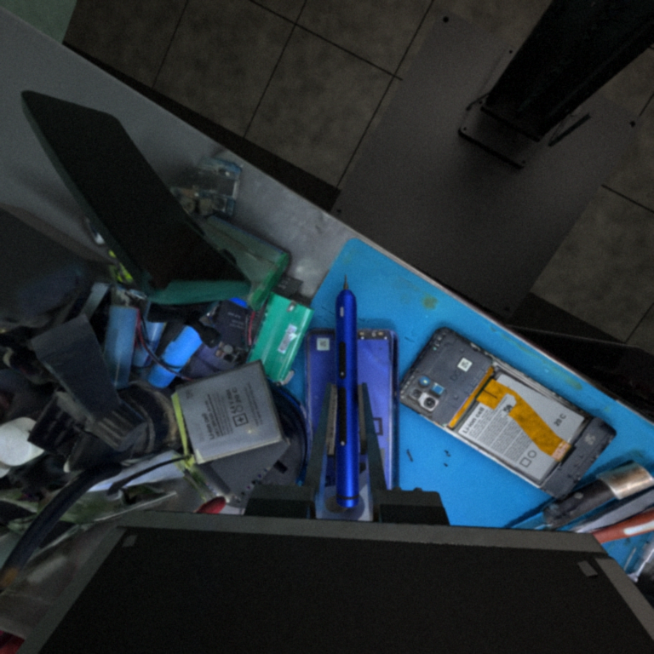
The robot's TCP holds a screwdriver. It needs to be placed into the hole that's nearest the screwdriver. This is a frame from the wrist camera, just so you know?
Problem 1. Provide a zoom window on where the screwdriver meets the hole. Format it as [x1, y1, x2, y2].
[290, 390, 460, 560]
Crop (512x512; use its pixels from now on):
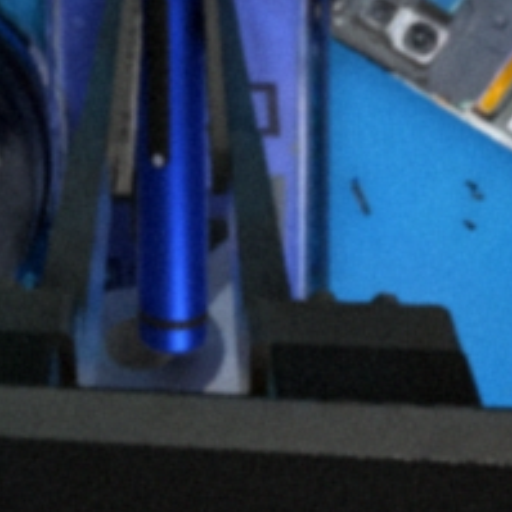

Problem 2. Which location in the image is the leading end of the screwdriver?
(173, 340)

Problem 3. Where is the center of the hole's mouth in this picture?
(140, 342)

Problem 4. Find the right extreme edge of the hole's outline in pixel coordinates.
(176, 343)

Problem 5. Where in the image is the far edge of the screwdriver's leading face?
(172, 323)

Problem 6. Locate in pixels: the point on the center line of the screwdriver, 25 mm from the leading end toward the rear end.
(172, 226)

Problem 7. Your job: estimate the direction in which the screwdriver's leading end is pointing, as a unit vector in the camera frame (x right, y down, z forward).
[0.00, 0.99, -0.12]

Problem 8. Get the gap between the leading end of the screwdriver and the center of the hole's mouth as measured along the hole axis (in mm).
4.2

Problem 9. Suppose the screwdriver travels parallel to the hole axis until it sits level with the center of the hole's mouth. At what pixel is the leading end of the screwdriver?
(173, 356)

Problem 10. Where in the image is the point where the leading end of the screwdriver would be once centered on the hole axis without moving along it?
(140, 326)

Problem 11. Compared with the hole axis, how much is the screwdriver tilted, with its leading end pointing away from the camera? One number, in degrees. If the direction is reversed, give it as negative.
-13

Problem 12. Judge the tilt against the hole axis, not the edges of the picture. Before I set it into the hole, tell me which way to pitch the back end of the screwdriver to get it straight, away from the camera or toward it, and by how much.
Toward the camera by 13°

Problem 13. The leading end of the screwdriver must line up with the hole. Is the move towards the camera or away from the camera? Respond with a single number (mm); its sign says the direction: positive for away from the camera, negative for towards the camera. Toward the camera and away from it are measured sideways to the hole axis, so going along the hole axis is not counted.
4.3

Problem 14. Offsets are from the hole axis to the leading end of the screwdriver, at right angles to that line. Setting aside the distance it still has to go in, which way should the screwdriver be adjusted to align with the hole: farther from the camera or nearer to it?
Farther
